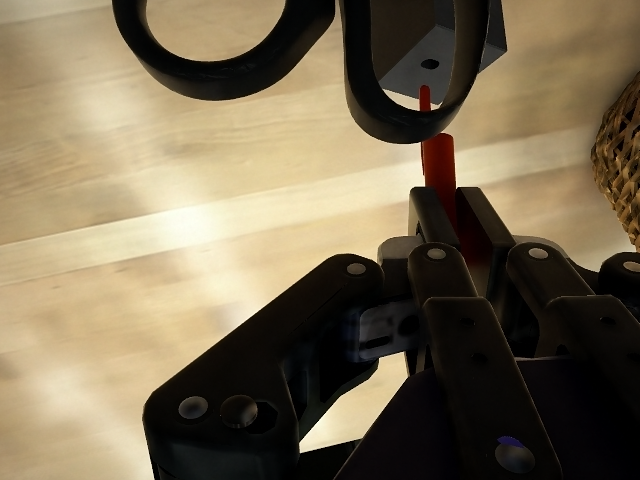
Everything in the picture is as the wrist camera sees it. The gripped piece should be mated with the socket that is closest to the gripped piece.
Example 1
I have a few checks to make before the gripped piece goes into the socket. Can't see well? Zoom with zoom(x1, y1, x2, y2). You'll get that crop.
zoom(360, 30, 530, 200)
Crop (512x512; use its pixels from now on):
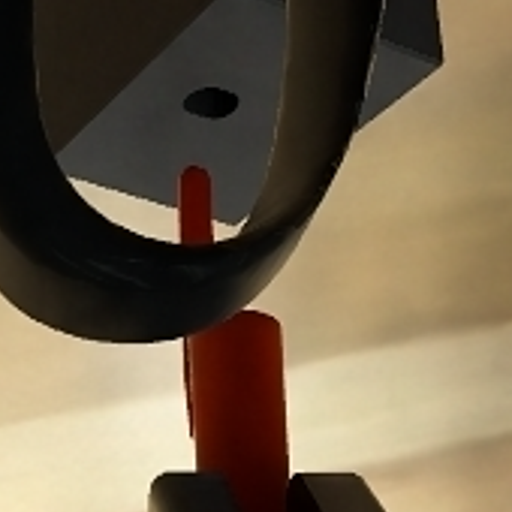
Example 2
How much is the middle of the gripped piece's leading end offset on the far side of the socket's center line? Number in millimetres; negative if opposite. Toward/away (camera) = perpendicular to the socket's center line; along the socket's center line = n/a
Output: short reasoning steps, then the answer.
Leading end at (194, 169), socket at (211, 102)
Gap along the axis ≈ 6.3 mm
Pushed straight in, it lands at (191, 120)
Its miss has a component of 15.0 px further from the camera
Scale that way ≈ 5.35 px/mm
Offset = 15.0 / 5.35 = 2.8 mm
Answer: 2.8
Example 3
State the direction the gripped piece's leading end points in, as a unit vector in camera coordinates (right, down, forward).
[0.02, -0.95, 0.33]
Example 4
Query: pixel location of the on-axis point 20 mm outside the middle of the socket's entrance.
(223, 262)
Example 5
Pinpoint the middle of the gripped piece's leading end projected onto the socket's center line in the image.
(215, 152)
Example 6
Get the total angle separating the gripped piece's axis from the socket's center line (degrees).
1°
